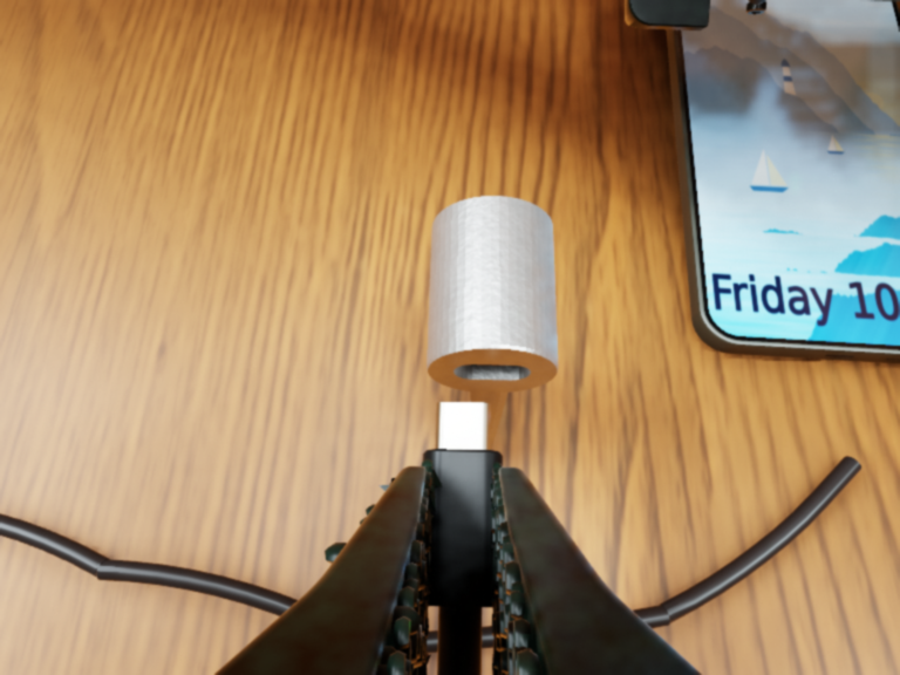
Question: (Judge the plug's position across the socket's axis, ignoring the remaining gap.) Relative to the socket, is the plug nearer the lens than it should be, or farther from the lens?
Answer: Nearer
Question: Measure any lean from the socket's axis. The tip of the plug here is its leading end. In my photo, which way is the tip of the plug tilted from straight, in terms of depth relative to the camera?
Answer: Toward the camera
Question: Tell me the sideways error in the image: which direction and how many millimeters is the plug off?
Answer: Left, 4.5 mm
